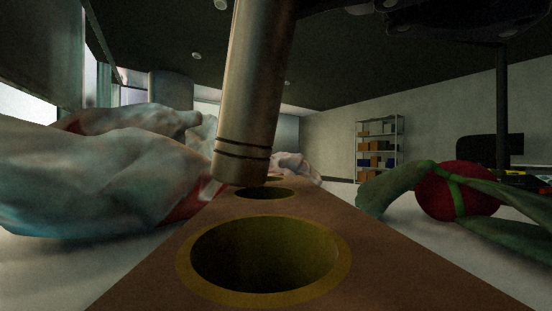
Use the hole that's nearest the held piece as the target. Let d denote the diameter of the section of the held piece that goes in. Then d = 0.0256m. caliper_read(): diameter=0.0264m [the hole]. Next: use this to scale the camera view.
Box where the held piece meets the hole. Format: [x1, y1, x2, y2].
[130, 0, 420, 290]
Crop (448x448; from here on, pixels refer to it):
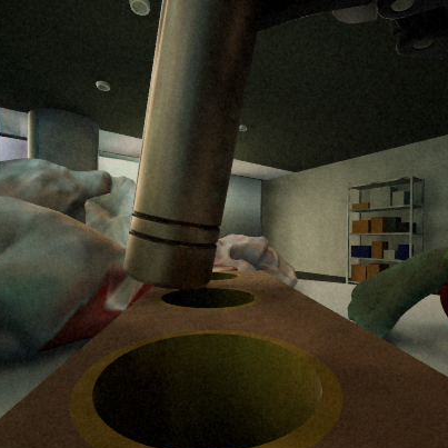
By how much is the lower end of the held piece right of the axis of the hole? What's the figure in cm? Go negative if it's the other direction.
-1.18
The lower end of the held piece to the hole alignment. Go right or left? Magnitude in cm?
Right, 1.18 cm
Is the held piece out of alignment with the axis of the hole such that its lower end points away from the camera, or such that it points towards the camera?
Away
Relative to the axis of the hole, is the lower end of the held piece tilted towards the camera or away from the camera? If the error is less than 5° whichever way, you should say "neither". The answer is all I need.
Away
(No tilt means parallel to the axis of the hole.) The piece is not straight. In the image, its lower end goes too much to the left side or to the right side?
left
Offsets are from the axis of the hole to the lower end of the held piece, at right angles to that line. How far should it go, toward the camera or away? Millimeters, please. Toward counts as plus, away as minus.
+5.4 mm
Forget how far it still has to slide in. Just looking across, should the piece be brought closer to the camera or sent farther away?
closer
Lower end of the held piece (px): (168, 275)
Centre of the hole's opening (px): (208, 296)
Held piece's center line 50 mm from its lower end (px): (197, 102)
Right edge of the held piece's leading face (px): (210, 281)
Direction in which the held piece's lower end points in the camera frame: [-0.19, 0.97, 0.12]
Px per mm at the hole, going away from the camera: 0.8
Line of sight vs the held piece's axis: 74°
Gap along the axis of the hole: 0.54 cm
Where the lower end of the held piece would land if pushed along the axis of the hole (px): (168, 293)
